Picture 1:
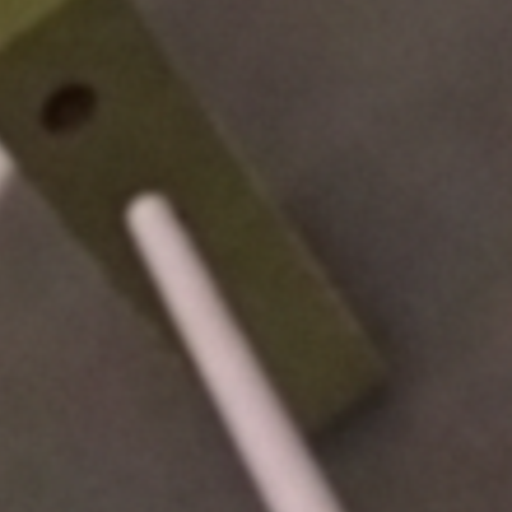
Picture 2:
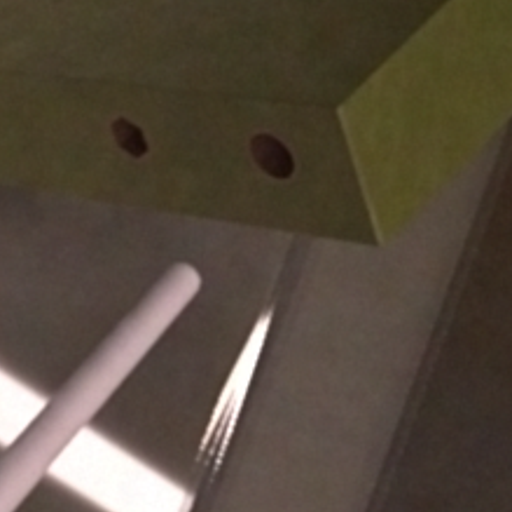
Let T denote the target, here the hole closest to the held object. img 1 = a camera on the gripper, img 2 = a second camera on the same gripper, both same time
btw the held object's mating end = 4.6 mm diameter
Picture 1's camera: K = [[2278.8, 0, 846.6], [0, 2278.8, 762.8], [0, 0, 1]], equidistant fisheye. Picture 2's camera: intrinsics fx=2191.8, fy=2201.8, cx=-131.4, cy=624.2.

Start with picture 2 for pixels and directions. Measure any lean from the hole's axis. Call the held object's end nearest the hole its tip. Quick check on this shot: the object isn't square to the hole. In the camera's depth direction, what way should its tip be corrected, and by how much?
Toward the camera, 9°
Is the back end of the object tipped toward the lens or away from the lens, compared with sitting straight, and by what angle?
Toward the lens, 9°
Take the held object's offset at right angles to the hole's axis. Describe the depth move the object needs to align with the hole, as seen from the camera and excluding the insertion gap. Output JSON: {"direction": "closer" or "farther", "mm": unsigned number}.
{"direction": "farther", "mm": 2.0}
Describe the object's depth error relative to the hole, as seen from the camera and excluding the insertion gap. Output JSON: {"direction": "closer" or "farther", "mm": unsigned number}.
{"direction": "closer", "mm": 2.0}
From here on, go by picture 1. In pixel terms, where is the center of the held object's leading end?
[146, 209]
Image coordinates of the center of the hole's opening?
[68, 108]
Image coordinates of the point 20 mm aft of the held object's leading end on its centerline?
[211, 333]
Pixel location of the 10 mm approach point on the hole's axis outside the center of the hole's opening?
[106, 167]
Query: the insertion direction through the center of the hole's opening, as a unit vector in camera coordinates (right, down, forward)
[-0.57, -0.74, 0.36]
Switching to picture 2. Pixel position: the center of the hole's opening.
[272, 156]
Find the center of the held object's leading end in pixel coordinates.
[187, 273]
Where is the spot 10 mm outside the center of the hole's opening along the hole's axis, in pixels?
[220, 205]
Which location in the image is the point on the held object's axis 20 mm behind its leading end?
[97, 377]
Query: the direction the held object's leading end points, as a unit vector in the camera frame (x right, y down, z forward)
[0.57, -0.65, 0.50]
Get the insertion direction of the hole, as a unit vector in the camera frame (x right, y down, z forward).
[0.67, -0.66, 0.35]
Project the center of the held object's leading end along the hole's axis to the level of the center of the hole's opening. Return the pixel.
[296, 167]
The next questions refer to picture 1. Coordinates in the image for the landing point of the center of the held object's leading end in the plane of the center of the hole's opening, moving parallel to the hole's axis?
[64, 82]
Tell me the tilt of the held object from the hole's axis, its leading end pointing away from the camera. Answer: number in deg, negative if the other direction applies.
9
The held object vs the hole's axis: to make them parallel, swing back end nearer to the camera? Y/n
No
